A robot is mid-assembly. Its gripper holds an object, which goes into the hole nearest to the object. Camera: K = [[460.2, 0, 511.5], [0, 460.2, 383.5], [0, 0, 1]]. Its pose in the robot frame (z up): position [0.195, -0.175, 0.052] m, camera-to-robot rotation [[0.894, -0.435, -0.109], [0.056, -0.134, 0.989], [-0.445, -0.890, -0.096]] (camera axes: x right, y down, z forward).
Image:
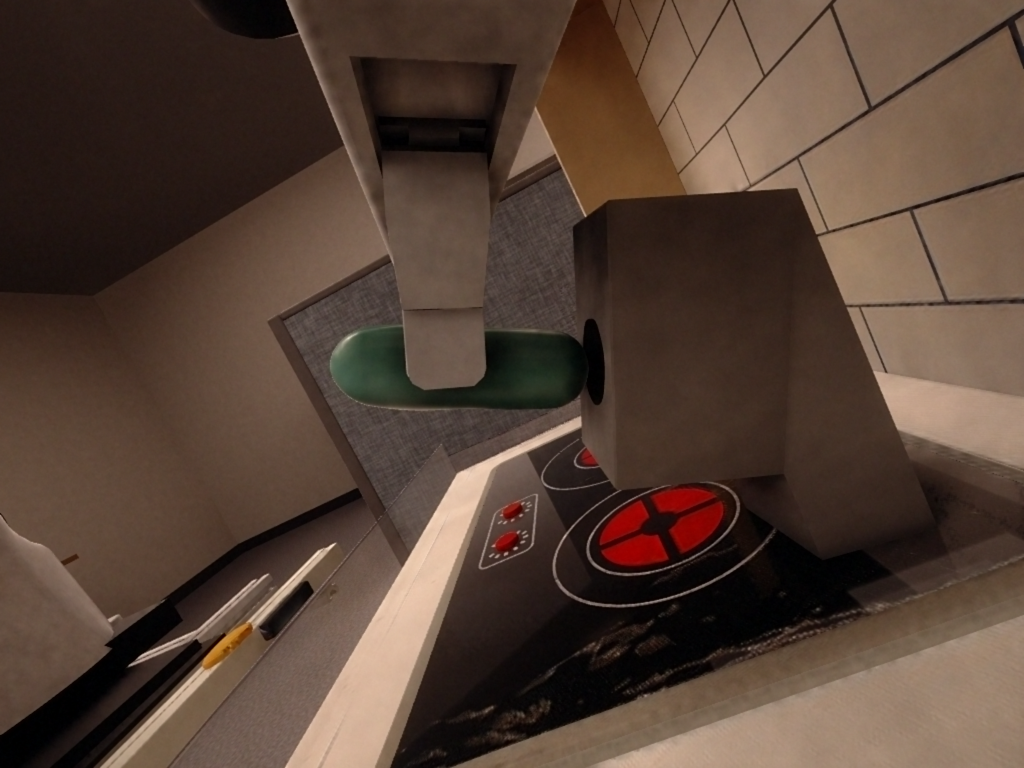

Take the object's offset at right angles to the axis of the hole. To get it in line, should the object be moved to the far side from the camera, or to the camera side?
To the camera side, 4.3 mm.
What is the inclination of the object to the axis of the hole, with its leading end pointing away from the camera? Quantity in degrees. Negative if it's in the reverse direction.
6
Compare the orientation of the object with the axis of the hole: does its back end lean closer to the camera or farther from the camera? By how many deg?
closer, 6°
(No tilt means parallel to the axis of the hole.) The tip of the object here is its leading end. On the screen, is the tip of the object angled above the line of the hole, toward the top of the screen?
No
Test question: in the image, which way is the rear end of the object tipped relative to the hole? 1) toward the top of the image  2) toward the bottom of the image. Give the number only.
1
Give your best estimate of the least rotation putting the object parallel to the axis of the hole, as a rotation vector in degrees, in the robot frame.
[-1, -6, -5]
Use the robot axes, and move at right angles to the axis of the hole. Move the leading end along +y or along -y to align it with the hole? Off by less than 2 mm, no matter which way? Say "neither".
-y
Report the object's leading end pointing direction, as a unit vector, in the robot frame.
[0.86, 0.22, -0.46]
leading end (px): (586, 369)
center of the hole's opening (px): (593, 360)
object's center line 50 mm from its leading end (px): (414, 367)
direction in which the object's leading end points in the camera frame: [0.99, 0.01, 0.16]
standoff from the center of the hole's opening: 1.1 mm
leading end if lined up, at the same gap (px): (589, 360)
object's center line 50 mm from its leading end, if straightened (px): (416, 383)
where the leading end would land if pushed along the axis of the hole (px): (590, 369)
